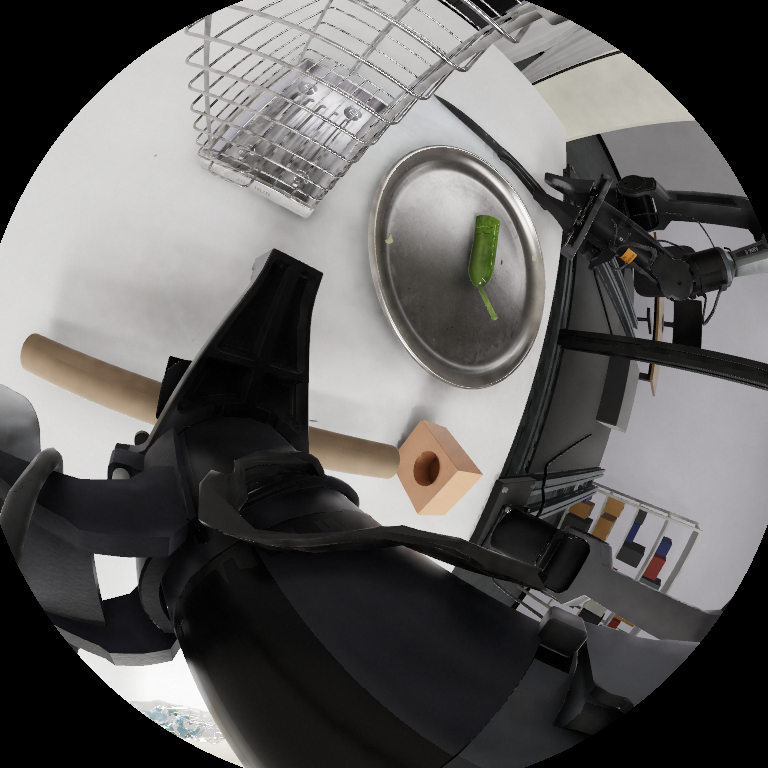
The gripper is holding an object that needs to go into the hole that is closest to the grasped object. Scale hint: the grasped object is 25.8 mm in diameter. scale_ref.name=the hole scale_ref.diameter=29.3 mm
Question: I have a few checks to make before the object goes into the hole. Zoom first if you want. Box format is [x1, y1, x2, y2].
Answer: [300, 350, 480, 530]
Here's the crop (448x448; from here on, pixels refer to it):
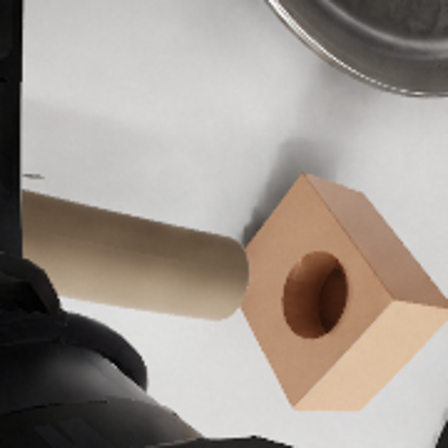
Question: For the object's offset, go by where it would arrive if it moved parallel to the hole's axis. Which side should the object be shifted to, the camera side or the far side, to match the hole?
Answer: The camera side, 3.5 mm.
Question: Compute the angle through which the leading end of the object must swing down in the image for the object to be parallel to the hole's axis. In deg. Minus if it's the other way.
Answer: 2
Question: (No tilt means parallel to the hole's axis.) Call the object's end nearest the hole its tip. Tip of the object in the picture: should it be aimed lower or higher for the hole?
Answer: lower
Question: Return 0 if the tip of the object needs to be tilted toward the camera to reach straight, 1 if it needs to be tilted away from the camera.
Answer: 1
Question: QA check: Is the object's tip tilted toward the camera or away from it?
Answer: The tip is tilted 5° toward the camera.
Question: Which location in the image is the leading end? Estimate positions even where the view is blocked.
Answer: [228, 280]
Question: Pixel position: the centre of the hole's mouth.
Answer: [313, 294]
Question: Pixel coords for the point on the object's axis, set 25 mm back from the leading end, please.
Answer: [154, 267]
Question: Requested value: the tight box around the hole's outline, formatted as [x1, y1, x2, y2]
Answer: [282, 250, 348, 339]
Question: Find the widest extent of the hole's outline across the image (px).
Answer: 90
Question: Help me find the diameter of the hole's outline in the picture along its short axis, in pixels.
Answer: 64
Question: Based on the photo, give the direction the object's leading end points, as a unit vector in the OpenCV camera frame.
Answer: [0.84, 0.28, 0.47]
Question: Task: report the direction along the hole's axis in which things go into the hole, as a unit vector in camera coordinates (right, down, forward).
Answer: [0.78, 0.32, 0.53]
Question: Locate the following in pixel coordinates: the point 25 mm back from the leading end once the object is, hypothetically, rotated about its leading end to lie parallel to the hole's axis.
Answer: [159, 265]
